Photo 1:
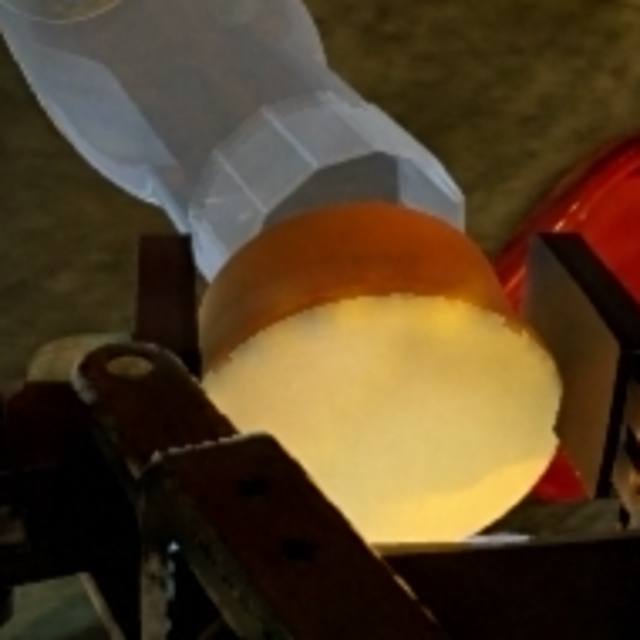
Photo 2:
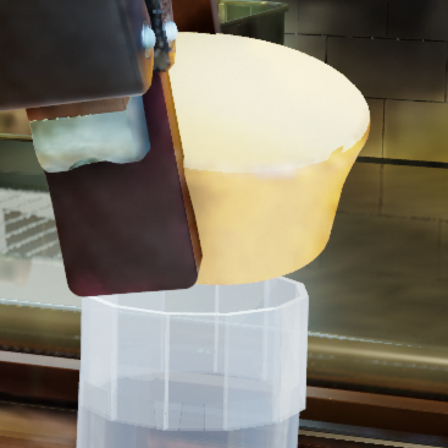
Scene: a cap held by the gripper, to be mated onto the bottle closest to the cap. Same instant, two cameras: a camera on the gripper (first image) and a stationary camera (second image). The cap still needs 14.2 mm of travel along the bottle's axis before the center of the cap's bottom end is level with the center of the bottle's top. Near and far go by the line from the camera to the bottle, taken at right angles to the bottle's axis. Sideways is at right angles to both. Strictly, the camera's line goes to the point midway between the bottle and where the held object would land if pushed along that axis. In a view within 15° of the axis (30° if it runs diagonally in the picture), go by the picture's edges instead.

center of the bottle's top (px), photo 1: (355,260)
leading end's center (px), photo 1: (350,329)
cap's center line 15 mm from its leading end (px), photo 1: (364,400)
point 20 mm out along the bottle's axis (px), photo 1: (416,329)
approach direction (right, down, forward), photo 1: [-0.33, -0.42, 0.85]
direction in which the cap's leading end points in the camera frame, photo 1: [-0.02, -0.53, 0.85]
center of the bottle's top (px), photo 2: (192,288)
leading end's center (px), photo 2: (200,218)
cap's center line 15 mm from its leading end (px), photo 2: (207,141)
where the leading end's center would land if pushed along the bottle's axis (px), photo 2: (198,298)
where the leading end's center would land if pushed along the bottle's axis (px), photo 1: (310,279)

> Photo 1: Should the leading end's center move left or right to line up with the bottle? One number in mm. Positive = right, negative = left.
7

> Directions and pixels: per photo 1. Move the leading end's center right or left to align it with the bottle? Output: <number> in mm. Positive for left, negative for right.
-7

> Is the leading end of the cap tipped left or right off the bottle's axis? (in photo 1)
right

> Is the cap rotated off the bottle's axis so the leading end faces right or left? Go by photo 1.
right
